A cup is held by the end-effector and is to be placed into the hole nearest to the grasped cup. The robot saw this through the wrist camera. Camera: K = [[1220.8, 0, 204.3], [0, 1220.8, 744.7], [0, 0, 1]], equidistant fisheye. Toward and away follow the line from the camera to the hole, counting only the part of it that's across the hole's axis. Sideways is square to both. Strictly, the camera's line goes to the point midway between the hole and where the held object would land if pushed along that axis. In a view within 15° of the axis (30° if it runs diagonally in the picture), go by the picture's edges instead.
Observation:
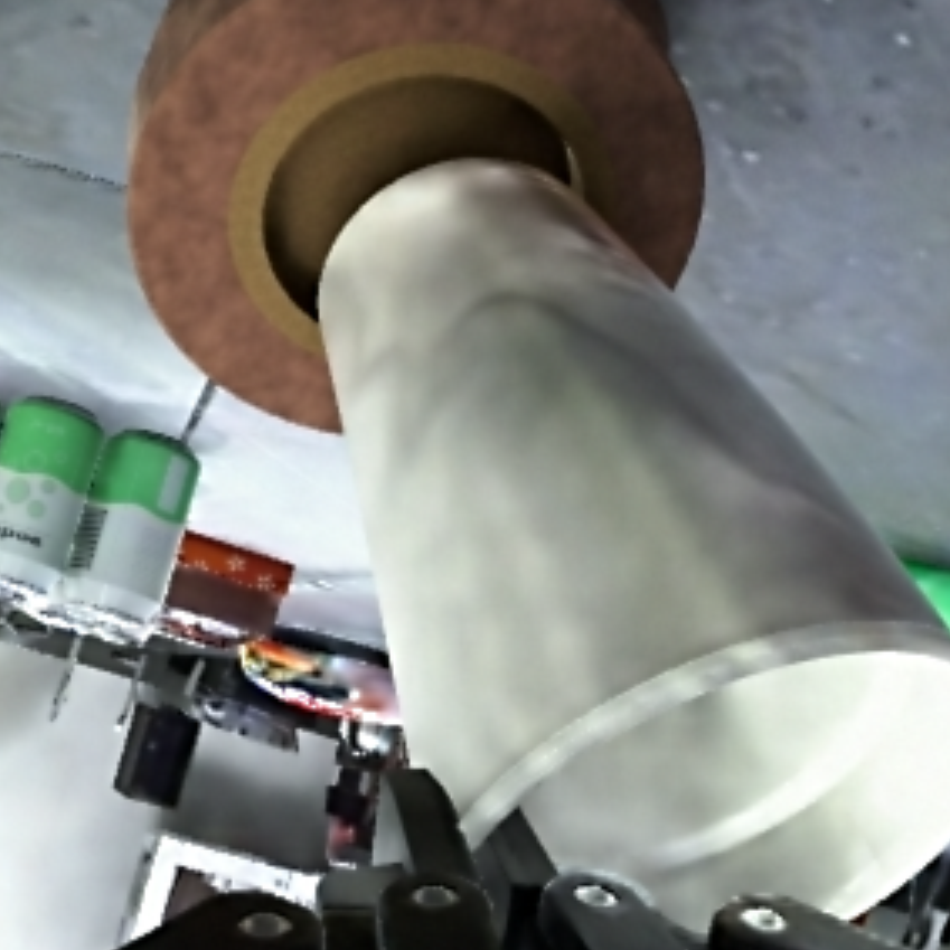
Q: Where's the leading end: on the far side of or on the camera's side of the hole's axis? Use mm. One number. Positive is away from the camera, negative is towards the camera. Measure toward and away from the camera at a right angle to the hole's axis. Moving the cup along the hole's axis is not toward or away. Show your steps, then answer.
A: Leading end at (462, 285), hole at (426, 221)
Gap along the axis ≈ 3.4 mm
Pushed straight in, it lands at (459, 277)
Its miss has a component of 63.6 px away from the camera
Scale that way ≈ 3.79 px/mm
Offset = 63.6 / 3.79 = 16.8 mm
Final answer: +16.8
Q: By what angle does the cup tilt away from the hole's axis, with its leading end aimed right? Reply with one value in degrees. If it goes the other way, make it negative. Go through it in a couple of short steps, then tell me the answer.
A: Leading end at (462, 285)
50 mm back along its center line: (535, 422)
If it were straight, that would be at (513, 431)
The difference has a component of 24.3 px right
At about 5.21 px/mm, that's 24.3 / 5.21 = 4.7 mm
Its back end leans asin(4.7 / 50) = 5° that way, so its leading end points left
Final answer: -5
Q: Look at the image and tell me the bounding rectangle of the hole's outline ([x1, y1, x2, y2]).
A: [262, 75, 583, 349]
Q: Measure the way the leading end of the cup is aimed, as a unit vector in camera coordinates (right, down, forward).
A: [-0.13, -0.79, 0.61]
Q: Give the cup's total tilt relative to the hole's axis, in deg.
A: 5
